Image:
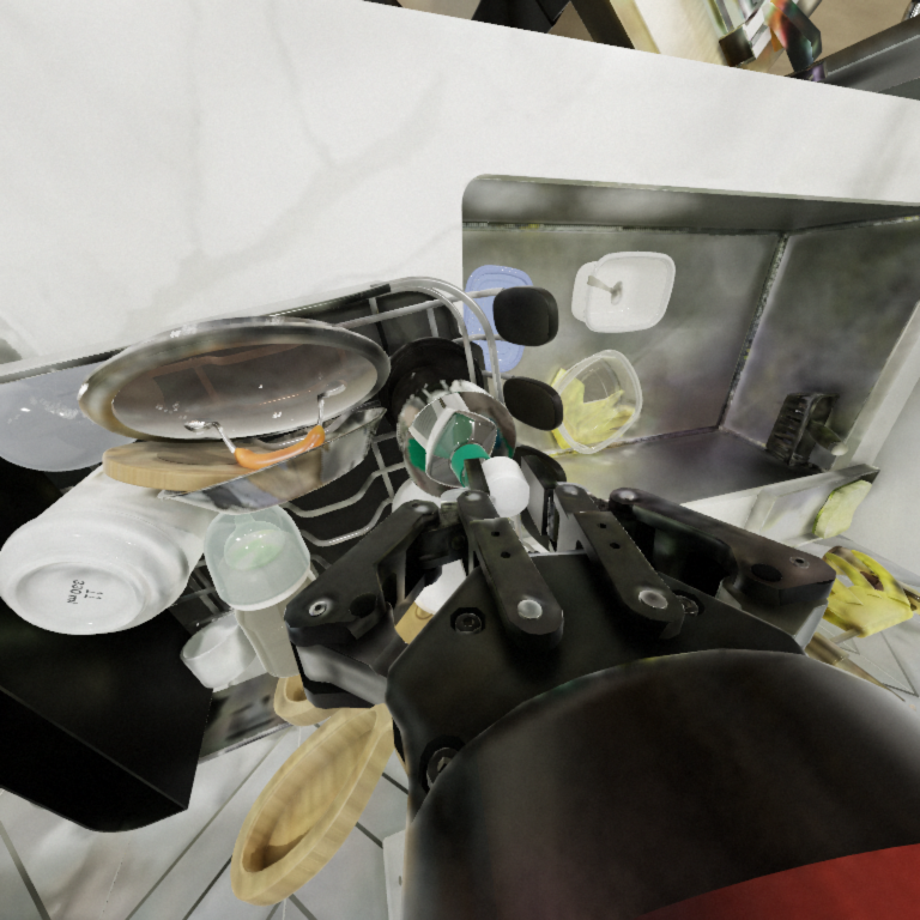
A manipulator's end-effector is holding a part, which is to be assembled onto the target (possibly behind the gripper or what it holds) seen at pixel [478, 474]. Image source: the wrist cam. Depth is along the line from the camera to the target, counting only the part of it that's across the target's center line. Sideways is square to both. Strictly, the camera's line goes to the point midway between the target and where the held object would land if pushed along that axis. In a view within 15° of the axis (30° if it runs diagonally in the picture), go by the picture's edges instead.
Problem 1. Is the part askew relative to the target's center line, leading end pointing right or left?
Right

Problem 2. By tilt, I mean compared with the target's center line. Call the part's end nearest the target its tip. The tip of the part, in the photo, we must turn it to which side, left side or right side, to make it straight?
left
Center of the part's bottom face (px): (498, 477)
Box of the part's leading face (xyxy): [474, 456, 521, 497]
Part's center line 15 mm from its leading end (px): (504, 494)
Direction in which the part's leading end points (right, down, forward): [-0.10, -0.47, 0.88]
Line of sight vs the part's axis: 33°
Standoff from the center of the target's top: 6.5 mm
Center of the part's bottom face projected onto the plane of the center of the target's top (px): (493, 471)
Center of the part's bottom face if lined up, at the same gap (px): (483, 481)
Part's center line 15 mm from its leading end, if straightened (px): (510, 493)
